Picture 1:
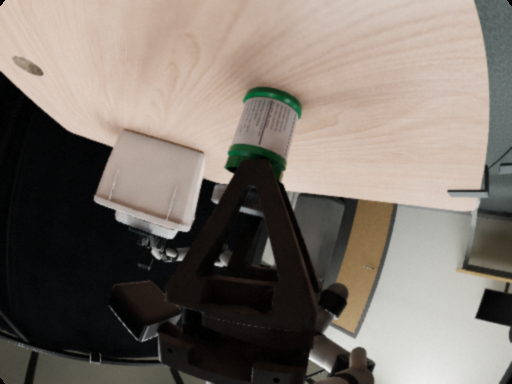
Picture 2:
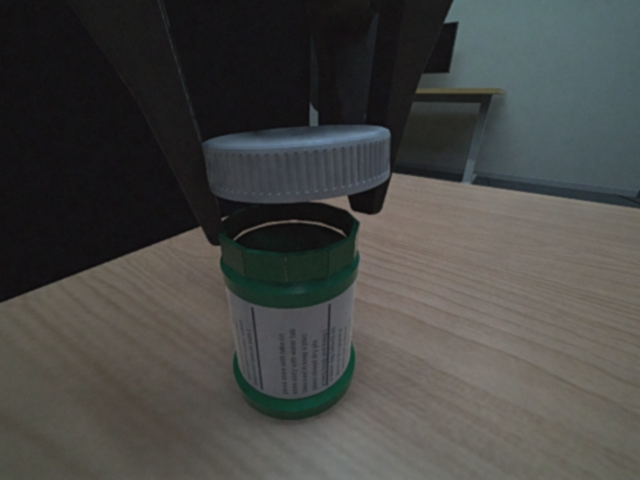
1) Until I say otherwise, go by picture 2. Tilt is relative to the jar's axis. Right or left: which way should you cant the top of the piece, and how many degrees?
Right, 4 degrees
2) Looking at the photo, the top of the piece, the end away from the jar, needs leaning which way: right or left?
right
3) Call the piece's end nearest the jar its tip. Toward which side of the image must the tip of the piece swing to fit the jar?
Left
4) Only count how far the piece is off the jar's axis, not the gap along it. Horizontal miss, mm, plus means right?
2.8 mm
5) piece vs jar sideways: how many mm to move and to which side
2.8 mm, left
